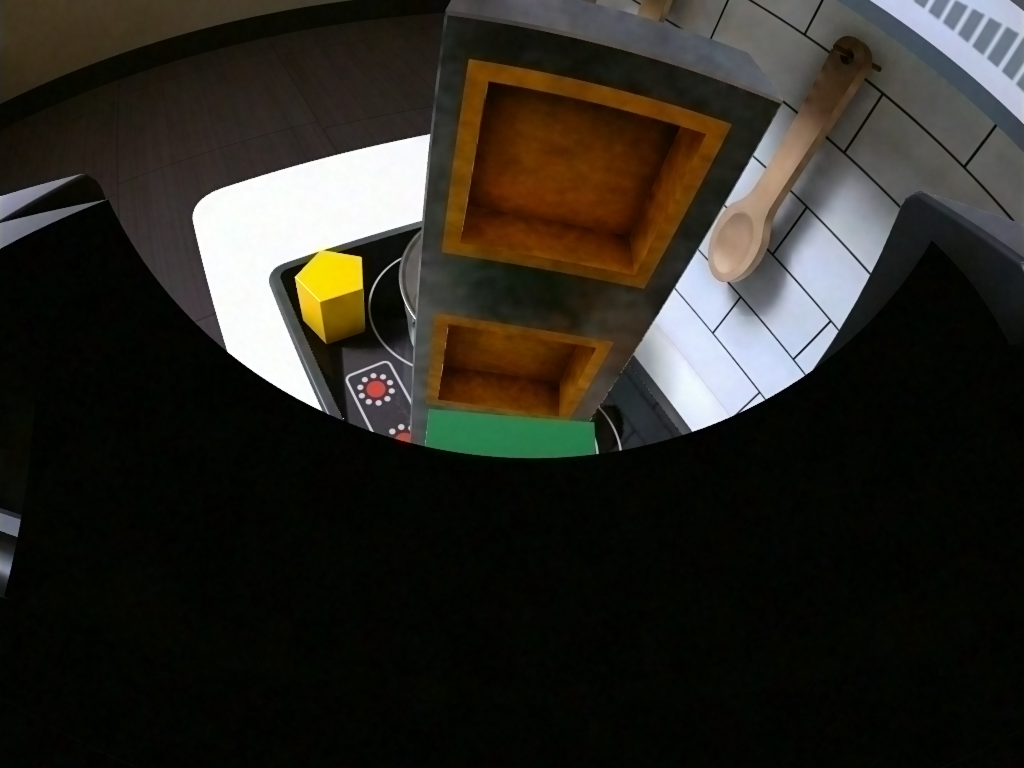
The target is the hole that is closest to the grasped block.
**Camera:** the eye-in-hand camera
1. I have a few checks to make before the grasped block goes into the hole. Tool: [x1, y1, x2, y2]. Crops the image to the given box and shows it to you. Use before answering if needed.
[390, 270, 680, 560]
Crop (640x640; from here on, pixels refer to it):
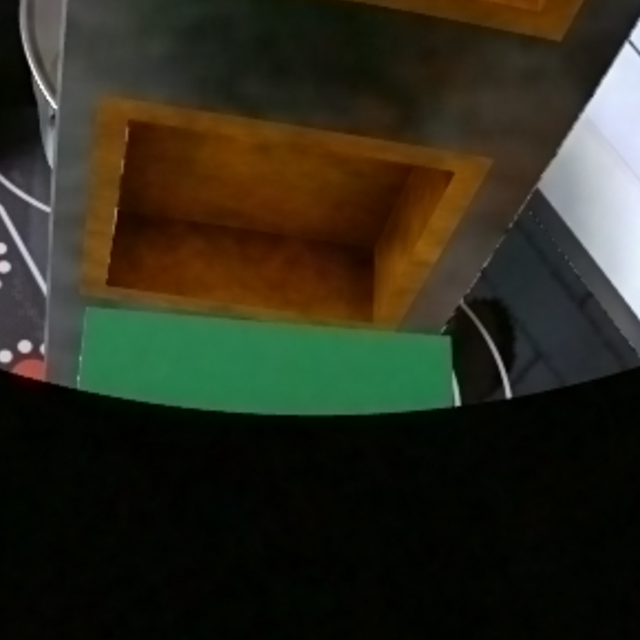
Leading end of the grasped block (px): [252, 390]
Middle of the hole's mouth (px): [265, 233]
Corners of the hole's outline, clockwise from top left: [128, 119], [455, 171], [373, 323], [105, 285]
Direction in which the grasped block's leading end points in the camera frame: [0.03, -0.87, 0.49]
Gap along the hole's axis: 25.2 mm
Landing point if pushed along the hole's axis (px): [265, 212]
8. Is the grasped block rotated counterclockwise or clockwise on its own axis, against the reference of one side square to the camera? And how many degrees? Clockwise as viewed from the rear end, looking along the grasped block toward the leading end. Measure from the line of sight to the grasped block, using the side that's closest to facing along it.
Clockwise, 5 degrees
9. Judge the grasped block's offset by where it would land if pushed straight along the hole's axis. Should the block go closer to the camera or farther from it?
Farther
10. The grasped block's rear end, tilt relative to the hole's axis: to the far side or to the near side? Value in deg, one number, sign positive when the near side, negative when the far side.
-3
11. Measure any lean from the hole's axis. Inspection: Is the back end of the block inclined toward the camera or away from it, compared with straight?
The back end is inclined 3° away from the camera.
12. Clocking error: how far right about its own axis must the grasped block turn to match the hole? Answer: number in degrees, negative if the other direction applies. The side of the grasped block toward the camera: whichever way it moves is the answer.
4
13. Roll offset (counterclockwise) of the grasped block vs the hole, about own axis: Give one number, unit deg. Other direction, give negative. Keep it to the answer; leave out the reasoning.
4
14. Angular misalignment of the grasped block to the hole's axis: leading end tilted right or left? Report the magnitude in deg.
Left, 1 degree
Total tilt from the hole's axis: 3 degrees
